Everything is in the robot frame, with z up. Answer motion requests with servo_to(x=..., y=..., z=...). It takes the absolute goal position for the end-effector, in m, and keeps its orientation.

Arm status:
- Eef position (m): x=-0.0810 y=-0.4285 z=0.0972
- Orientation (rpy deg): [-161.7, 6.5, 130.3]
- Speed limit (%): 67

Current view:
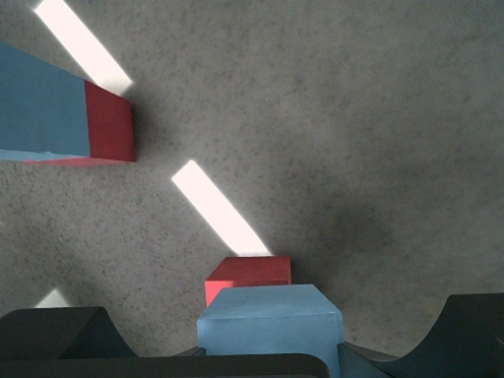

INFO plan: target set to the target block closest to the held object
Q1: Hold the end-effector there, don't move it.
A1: servo_to(x=-0.0810, y=-0.4285, z=0.0972)
